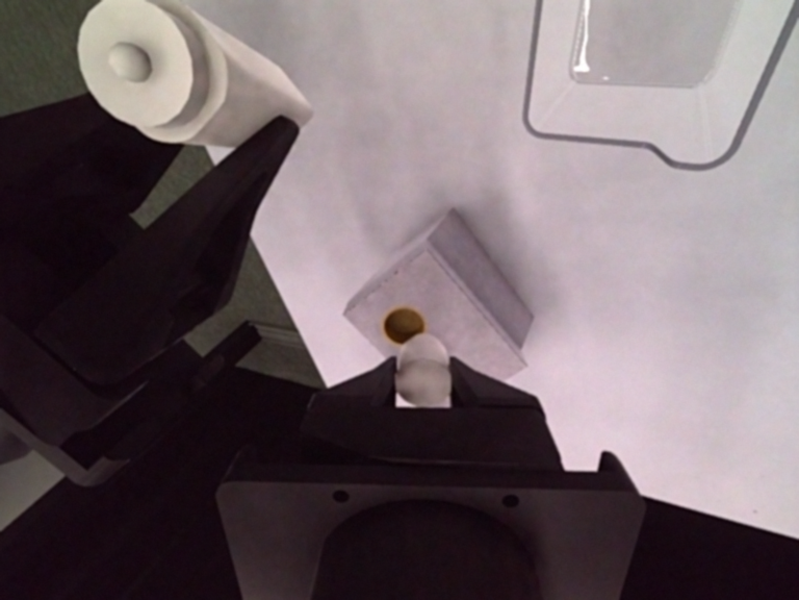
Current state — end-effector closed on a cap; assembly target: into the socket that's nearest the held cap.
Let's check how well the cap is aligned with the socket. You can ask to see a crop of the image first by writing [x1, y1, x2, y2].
[360, 280, 490, 410]
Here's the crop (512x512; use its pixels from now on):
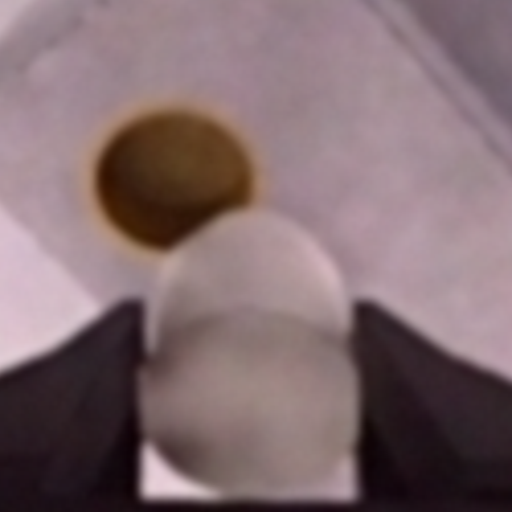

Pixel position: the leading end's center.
(249, 291)

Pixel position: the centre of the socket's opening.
(173, 183)

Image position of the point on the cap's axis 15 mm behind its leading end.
(250, 354)

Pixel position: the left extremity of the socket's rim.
(94, 180)

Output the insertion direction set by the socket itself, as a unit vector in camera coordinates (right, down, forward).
[0.05, -0.40, 0.91]

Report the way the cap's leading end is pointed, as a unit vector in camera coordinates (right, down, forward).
[0.05, -0.39, 0.92]

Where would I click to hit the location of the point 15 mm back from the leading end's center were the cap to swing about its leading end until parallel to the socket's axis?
(250, 355)

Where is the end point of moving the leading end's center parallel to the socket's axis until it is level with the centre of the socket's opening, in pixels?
(248, 163)

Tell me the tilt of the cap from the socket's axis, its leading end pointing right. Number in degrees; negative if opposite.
0

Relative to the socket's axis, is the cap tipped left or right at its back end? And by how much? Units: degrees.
0 degrees

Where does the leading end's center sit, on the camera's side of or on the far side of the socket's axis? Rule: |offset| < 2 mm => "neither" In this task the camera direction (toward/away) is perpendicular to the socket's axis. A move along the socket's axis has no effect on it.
Camera's side

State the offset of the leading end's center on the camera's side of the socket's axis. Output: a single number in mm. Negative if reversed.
4.1

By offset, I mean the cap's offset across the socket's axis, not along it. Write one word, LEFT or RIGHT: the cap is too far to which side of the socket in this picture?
RIGHT

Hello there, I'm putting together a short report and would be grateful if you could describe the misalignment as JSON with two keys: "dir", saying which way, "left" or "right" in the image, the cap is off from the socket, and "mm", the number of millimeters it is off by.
{"dir": "right", "mm": 11.4}

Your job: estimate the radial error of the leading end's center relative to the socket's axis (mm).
12.1
